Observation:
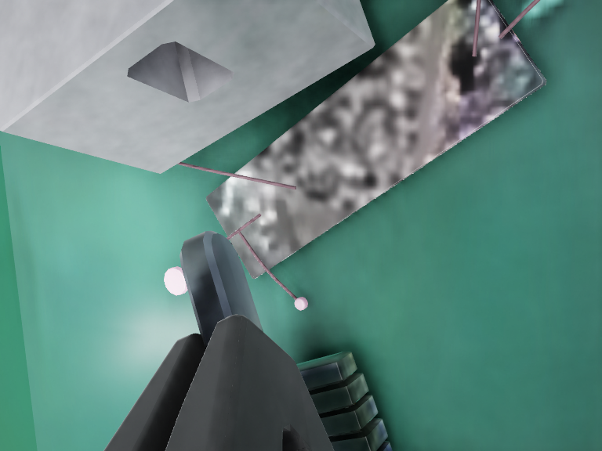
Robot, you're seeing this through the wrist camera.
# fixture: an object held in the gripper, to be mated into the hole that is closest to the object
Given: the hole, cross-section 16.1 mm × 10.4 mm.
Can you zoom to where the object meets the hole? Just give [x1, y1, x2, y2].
[0, 0, 370, 370]
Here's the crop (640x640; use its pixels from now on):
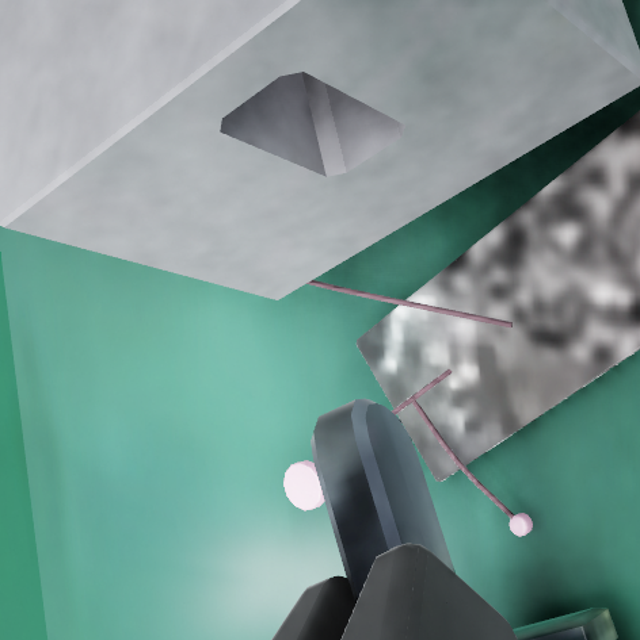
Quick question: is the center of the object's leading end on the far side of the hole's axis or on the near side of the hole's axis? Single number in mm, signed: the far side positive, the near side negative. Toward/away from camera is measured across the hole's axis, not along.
0.0
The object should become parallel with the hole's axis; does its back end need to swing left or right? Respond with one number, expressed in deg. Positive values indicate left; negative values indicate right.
+3.8
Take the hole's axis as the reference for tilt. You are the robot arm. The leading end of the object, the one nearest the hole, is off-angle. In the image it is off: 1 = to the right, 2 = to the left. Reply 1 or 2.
2
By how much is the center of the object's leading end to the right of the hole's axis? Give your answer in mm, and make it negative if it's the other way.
-2.4
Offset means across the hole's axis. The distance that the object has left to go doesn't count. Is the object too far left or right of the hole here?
left
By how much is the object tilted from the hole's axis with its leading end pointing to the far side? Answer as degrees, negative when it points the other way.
+1.1
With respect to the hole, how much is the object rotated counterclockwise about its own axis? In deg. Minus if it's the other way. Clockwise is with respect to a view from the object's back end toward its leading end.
-13.9
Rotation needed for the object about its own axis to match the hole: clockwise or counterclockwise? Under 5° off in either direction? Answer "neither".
Counterclockwise
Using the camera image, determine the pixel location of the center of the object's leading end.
(352, 408)
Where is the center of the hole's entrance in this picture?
(316, 128)
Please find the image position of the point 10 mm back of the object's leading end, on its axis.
(386, 519)
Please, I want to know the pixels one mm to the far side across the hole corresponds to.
6.2
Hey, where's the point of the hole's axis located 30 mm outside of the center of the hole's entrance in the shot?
(388, 432)
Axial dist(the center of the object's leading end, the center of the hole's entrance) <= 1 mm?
No
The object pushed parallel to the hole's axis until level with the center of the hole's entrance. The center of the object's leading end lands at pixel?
(289, 133)
